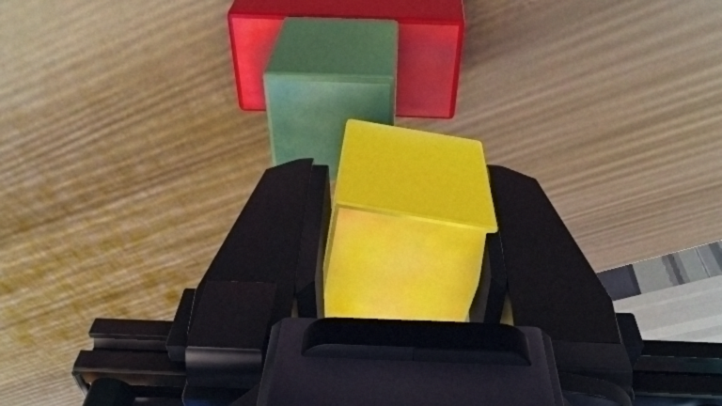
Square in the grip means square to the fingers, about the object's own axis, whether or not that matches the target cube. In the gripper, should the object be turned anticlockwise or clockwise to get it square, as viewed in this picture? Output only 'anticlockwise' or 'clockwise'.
anticlockwise

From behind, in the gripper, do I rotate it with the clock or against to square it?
against

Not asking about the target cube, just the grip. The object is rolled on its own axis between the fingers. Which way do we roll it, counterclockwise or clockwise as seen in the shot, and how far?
Counterclockwise, 9°

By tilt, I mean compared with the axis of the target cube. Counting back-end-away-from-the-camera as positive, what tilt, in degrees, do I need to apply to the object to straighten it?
4 degrees

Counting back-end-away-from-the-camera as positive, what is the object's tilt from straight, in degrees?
-4 degrees

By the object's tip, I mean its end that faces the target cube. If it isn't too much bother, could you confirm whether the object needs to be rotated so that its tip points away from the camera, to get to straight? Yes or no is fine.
No

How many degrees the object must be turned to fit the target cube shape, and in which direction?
9° counterclockwise

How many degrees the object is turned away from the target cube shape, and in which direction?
9° clockwise

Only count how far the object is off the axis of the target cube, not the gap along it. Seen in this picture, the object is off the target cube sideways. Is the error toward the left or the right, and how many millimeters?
Toward the right, 17.3 mm

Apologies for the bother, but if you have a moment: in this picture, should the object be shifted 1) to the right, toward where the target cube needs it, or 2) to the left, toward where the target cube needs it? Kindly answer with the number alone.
2

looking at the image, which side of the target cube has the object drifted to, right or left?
right

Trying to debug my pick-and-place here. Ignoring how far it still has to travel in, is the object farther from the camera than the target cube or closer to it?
Farther

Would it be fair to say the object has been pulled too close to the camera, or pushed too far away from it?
pushed

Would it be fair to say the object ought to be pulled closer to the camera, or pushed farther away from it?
pulled
